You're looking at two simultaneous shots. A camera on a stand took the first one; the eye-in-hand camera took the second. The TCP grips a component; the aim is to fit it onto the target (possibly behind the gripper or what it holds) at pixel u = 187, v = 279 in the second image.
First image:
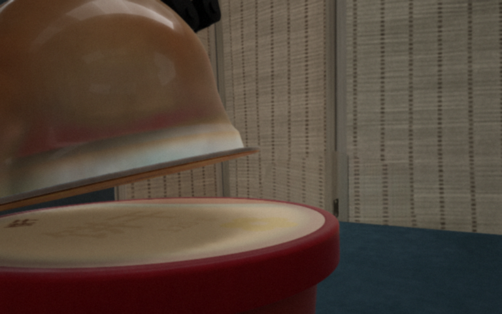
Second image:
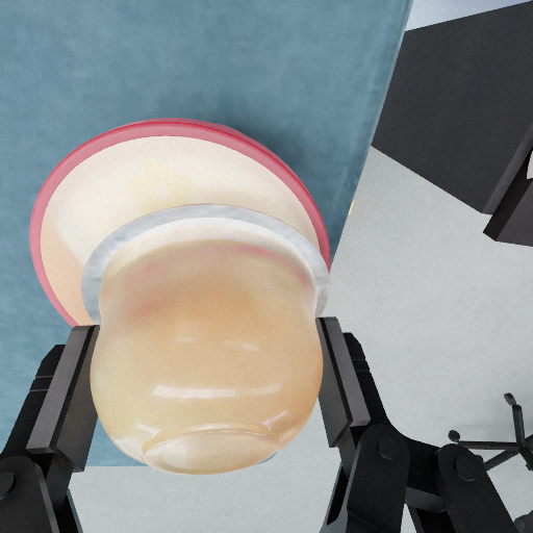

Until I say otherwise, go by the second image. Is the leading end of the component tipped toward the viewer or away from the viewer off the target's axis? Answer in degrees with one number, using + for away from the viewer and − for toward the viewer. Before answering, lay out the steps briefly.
If it were straight, the component would be seen about 40° from end-on
It's seen about 50° from end-on
Its tail end leans 50 - 40 = 10° away from the viewer, so its leading end points toward the viewer
Answer: -10
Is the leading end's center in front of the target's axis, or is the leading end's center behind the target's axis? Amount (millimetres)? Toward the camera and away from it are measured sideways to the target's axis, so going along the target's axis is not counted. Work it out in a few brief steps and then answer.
The second image: leading end at [215, 309], target at [187, 279]
The first image: leading end at [106, 186], target at [151, 218]
Let g be the gap along the axis, d the offset away from the second image's camera, and s the offset to the right in the second image
s ≈ 13.1 mm
In the second image it looks 8.9 mm out along the axis: 0.58 g + 0.81 d - 0.07 s = 8.9
In the first image it looks 10.5 mm out along the axis: 0.99 g + 0.13 d - 0.09 s = 10.5
Solving: g = 11.3 mm, d = 4.1 mm
Answer: behind, 4.1 mm
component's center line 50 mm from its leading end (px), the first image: [70, 27]
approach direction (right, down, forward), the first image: [0.02, 1.00, 0.02]
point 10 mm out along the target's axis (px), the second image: [183, 293]
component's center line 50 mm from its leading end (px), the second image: [214, 446]
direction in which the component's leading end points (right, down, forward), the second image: [-0.11, -0.68, 0.73]
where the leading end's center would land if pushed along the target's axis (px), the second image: [217, 292]
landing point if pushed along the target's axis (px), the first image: [107, 223]
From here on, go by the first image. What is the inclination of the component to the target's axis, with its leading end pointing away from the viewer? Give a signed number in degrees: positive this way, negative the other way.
-5
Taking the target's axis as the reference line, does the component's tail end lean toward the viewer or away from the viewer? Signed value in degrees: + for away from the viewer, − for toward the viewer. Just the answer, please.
5
